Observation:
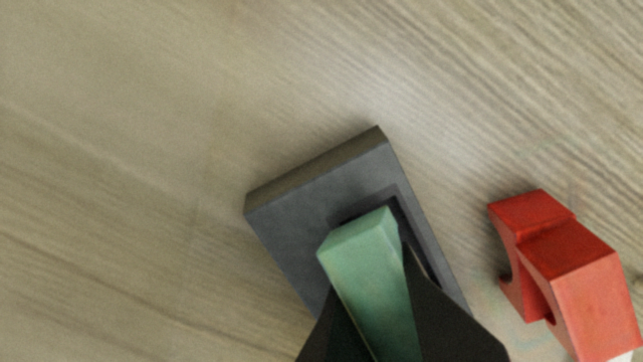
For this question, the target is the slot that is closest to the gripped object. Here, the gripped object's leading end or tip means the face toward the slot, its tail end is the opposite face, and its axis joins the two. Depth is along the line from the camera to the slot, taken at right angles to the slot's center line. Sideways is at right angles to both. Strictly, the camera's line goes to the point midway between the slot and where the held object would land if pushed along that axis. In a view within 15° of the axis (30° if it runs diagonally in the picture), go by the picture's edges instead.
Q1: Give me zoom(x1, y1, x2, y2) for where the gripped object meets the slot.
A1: zoom(220, 82, 500, 362)
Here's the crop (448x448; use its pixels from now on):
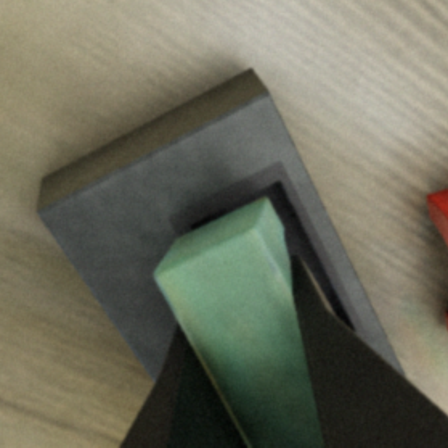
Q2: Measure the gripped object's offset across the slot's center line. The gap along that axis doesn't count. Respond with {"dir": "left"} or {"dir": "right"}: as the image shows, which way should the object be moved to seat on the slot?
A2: {"dir": "right"}
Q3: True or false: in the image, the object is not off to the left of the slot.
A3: False
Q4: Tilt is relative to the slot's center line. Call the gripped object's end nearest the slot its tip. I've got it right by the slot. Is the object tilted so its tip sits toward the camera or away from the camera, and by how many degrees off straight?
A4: Tip away from the camera, 18°
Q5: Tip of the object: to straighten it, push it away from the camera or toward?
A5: Toward
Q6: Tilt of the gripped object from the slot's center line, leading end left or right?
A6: Right
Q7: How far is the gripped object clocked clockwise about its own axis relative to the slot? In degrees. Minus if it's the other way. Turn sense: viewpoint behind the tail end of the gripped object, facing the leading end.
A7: -3
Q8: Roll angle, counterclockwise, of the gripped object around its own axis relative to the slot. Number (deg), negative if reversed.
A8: 3
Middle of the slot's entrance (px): (274, 283)
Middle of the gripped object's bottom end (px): (270, 309)
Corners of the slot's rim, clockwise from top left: (183, 228), (279, 179), (356, 332), (269, 373)
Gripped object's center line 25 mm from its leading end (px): (260, 350)
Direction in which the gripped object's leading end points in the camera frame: [0.25, -0.20, 0.95]
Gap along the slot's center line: 12.8 mm
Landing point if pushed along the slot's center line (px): (261, 284)
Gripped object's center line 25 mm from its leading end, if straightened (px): (293, 368)
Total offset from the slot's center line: 4.0 mm
